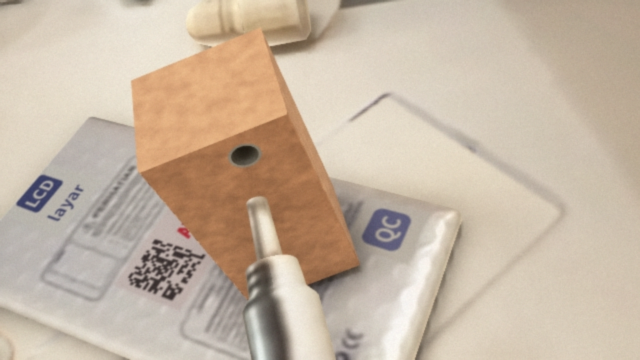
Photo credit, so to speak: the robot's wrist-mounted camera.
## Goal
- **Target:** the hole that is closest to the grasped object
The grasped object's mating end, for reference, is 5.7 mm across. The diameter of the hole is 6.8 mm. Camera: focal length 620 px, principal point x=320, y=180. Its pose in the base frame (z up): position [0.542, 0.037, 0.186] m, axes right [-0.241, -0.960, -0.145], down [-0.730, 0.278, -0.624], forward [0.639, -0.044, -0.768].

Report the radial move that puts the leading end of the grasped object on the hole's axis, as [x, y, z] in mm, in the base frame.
[0.0, -0.1, 4.4]
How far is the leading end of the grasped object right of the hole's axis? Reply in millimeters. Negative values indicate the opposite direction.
0.3
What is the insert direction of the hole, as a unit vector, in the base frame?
[1.00, 0.00, 0.00]
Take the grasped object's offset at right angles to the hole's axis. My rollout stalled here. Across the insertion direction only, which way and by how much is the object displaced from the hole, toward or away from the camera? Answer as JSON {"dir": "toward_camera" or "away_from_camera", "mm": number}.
{"dir": "away_from_camera", "mm": 4.4}
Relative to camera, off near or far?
Far
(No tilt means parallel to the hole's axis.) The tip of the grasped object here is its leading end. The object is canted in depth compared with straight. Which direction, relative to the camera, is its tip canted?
Toward the camera
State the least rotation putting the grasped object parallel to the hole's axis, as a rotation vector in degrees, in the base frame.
[0, 11, 1]
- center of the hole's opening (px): x=244, y=155
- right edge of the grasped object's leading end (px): x=267, y=199
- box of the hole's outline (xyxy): [230, 145, 258, 165]
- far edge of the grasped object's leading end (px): x=257, y=206
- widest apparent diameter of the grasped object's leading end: 22 px
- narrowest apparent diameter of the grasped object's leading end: 10 px
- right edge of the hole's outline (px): x=258, y=152
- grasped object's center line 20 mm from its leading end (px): x=274, y=279
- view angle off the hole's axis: 46°
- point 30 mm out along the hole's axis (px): x=268, y=255
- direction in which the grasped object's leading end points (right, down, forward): [-0.25, -0.84, 0.49]
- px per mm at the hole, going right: 4.1
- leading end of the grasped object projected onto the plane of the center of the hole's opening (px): x=248, y=167
